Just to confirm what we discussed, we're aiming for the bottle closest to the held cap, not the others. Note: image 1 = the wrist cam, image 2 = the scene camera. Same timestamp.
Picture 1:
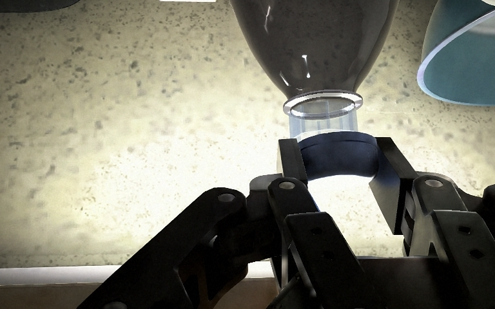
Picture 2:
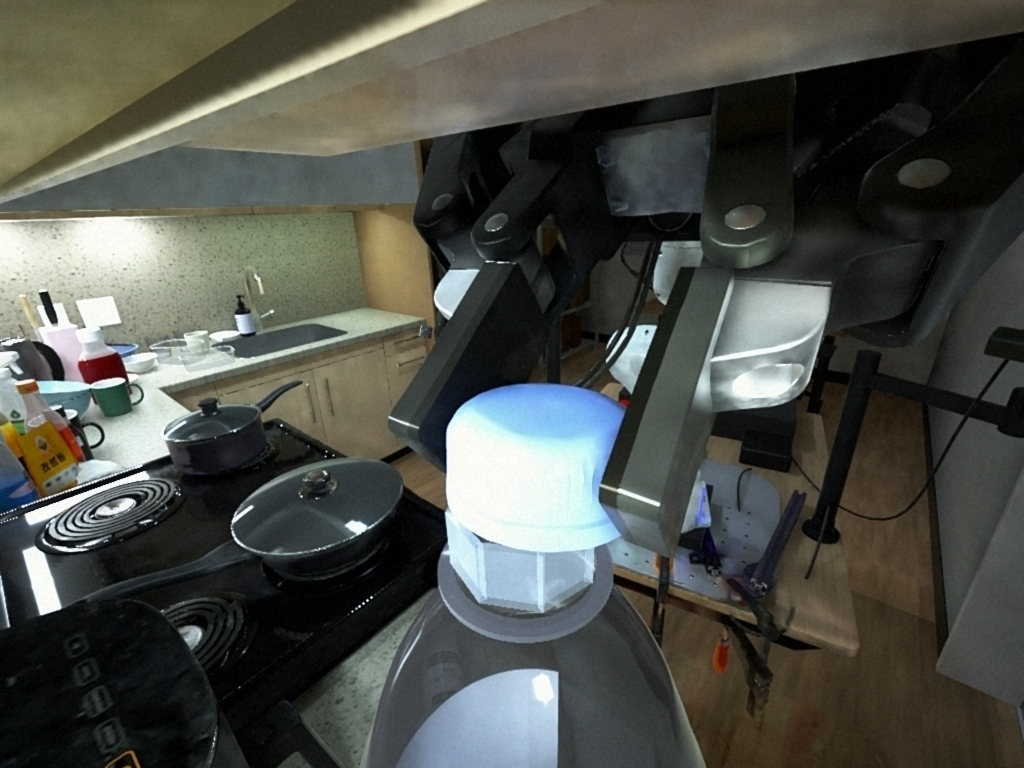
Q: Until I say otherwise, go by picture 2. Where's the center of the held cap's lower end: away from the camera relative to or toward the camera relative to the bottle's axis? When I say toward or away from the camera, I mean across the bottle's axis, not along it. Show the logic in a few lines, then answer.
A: Picture 2: leading end at [542, 490], bottle at [523, 501]
Picture 1: leading end at [334, 145], bottle at [324, 138]
Let g be the gap along the axis, d the offset away from picture 2's camera, and s the offset to the right in picture 2
s ≈ 3.4 mm
In picture 2 it looks 1.8 mm out along the axis: 0.81 g + 0.59 d - 0.02 s = 1.8
In picture 1 it looks 2.9 mm out along the axis: 0.97 g - 0.24 d - 0.1 s = 2.9
Solving: g = 3.1 mm, d = -1.1 mm
Final answer: toward

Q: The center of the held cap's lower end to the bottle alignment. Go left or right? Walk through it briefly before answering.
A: Leading end at [542, 490], bottle at [523, 501]
Gap along the axis ≈ 3.1 mm
Pushed straight on, it lands at [543, 505]
Its miss has a component of 19.7 px right
Scale that way ≈ 5.78 px/mm
Offset = 19.7 / 5.78 = 3.4 mm
Final answer: left

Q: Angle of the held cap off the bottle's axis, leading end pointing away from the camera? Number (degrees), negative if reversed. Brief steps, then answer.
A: If it were straight, the held cap would be seen about 55° from end-on
It's seen about 58° from end-on
Its rear end leans 58 - 55 = 3° away from the camera, so its leading end points toward the camera
Final answer: -3

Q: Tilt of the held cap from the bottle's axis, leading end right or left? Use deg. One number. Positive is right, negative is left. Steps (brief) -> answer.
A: Leading end at [542, 490]
10 mm back along its center line: [545, 436]
If it were straight, that would be at [542, 437]
The difference has a component of 3.2 px right
At about 6.2 px/mm, that's 3.2 / 6.2 = 0.5 mm
Its rear end leans asin(0.5 / 10) = 3° that way, so its leading end points left
Final answer: -3

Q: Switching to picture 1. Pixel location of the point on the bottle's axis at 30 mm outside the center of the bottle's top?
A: [329, 214]

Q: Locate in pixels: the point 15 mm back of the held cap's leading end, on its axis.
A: [337, 182]

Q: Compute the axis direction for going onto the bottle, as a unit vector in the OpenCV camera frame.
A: [-0.02, -0.97, 0.23]

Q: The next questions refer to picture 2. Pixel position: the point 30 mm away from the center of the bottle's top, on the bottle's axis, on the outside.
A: [518, 334]

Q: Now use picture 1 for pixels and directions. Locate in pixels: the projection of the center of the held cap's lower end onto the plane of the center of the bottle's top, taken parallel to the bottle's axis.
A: [333, 137]
